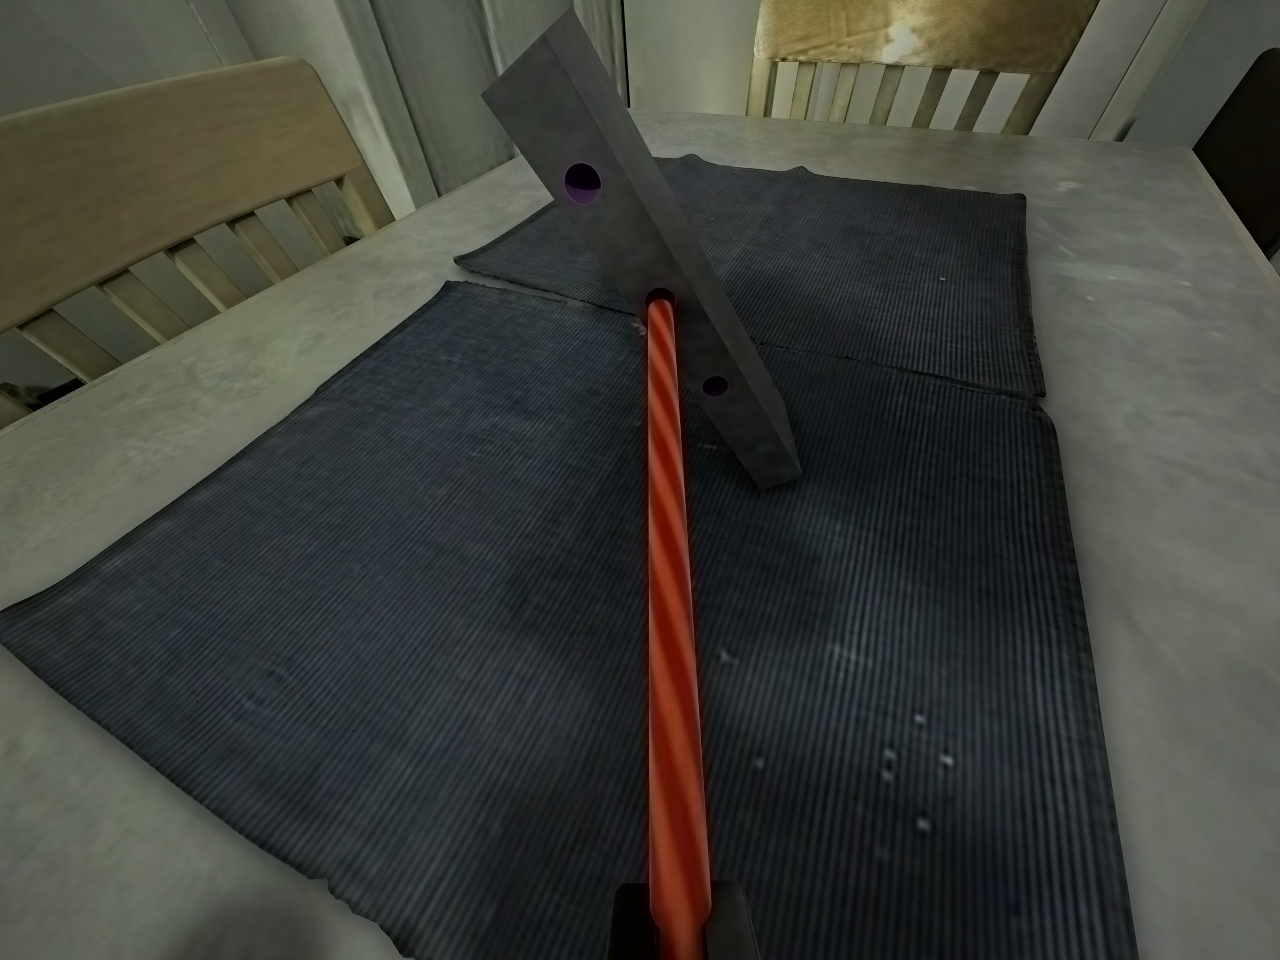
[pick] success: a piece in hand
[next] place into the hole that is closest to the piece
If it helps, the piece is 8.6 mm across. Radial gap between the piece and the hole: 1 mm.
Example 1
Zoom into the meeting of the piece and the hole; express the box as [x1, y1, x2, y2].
[610, 270, 710, 370]
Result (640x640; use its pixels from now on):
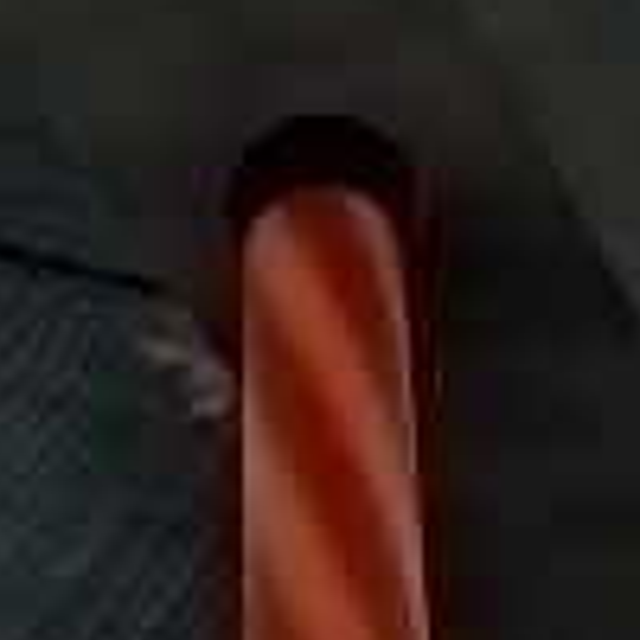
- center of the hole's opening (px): [321, 206]
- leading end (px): [322, 254]
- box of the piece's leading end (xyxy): [244, 181, 401, 325]
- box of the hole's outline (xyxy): [224, 114, 417, 294]
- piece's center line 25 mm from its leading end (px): [331, 522]
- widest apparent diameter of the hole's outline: 193 px
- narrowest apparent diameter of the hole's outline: 178 px
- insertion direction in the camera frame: [0.03, -0.77, 0.64]
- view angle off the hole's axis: 29 deg
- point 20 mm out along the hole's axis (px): [319, 414]
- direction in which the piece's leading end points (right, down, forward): [0.01, -0.76, 0.64]
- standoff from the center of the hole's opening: 1.2 mm
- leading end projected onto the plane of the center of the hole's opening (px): [322, 243]
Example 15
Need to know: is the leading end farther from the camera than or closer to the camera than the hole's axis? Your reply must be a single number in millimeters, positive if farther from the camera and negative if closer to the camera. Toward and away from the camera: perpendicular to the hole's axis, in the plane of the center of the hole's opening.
+2.2
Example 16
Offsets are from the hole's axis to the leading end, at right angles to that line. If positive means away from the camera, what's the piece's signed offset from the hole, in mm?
+2.2 mm
